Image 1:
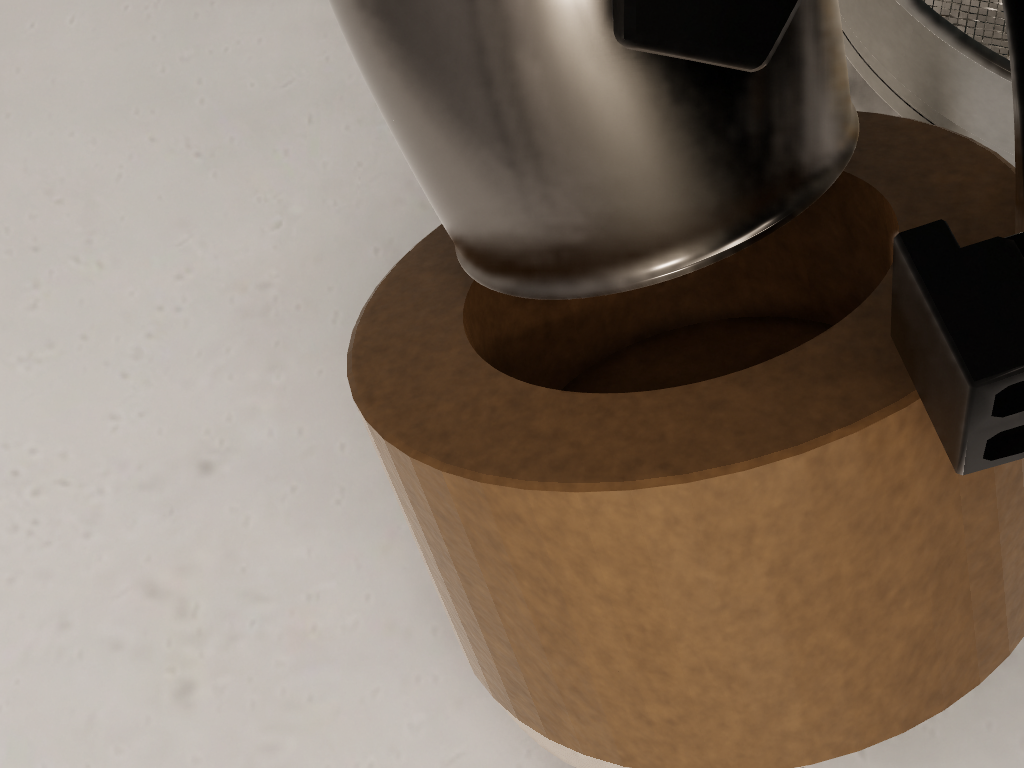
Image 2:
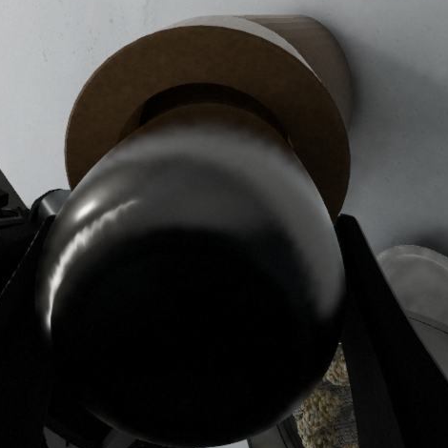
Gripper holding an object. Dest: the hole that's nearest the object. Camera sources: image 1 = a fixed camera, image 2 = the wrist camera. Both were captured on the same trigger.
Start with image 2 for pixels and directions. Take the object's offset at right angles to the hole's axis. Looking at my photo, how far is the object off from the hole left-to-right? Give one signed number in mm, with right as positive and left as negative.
+4 mm
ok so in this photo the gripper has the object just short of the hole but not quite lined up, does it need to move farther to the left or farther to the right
farther to the left
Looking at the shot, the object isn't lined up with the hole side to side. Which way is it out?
Right
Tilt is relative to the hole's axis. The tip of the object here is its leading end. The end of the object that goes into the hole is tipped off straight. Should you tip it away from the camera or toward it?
toward
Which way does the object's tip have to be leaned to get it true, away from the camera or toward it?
Toward
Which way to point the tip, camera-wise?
Toward the camera.
